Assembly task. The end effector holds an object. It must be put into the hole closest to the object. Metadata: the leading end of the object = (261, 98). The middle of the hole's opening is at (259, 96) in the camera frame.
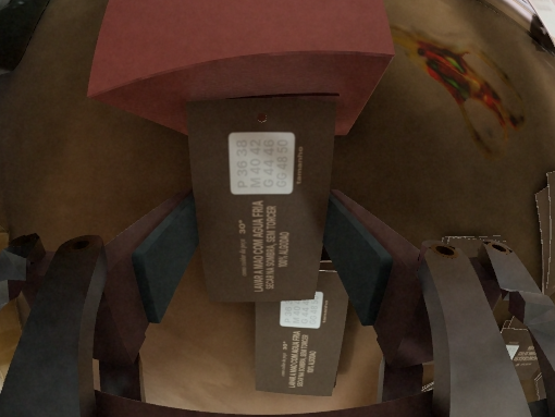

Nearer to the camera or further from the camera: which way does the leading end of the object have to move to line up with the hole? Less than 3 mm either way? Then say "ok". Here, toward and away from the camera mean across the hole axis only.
ok
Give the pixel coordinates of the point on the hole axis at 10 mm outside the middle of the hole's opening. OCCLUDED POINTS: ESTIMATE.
(259, 125)
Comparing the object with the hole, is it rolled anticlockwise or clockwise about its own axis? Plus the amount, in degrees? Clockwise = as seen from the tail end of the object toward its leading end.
12° clockwise
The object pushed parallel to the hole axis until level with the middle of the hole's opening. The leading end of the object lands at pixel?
(261, 96)
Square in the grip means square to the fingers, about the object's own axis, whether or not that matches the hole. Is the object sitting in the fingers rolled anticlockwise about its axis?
No
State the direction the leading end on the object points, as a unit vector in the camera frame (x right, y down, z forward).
[0.01, -0.88, -0.47]
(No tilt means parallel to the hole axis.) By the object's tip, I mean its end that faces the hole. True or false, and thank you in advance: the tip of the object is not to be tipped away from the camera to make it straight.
False
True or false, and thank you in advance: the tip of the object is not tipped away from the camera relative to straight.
True
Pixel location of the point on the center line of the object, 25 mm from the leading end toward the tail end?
(261, 170)
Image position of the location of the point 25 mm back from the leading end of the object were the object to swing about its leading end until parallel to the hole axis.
(262, 172)
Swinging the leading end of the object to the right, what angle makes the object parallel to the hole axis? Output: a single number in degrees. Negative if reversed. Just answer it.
-1
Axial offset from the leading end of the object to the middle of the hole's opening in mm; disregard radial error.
0.5 mm
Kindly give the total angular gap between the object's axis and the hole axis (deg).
21
